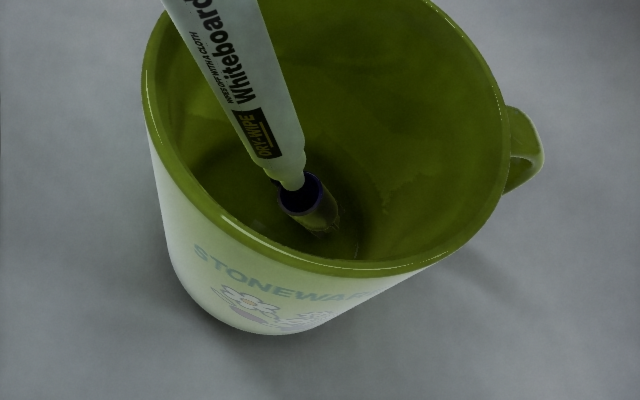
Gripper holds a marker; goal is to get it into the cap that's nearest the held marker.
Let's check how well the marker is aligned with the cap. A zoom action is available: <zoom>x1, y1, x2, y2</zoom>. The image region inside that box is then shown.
<zoom>240, 130, 340, 230</zoom>
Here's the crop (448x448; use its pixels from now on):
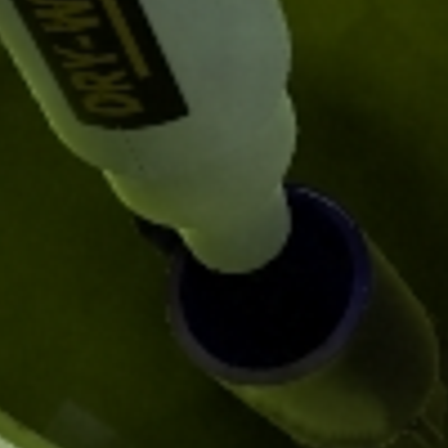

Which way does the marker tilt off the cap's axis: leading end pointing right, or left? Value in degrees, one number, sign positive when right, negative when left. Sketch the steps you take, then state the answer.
Leading end at [260, 272]
30 mm back along its center line: [158, 51]
If it were straight, that would be at [101, 117]
The difference has a component of 52.7 px right
At about 16.31 px/mm, that's 52.7 / 16.31 = 3.2 mm
Its tail end leans asin(3.2 / 30) = 6° that way, so its leading end points left
=> -6

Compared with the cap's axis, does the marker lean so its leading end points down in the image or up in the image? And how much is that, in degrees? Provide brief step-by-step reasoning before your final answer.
Leading end at [260, 272]
30 mm back along its center line: [158, 51]
If it were straight, that would be at [101, 117]
The difference has a component of 62.8 px up in the image
At about 16.0 px/mm, that's 62.8 / 16.0 = 3.9 mm
Its tail end leans asin(3.9 / 30) = 7° that way, so its leading end points down in the image
=> Down, 7 degrees

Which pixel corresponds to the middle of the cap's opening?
[265, 281]

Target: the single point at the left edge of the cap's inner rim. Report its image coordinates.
[178, 288]

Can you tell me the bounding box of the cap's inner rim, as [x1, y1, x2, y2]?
[179, 195, 353, 369]

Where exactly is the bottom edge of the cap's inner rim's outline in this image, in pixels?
[264, 370]

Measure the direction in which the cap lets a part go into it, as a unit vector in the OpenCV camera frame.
[0.26, 0.28, 0.92]

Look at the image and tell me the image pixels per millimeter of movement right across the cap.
13.3

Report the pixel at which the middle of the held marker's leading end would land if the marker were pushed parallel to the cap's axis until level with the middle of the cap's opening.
[268, 281]

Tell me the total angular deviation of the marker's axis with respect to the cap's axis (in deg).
10 degrees
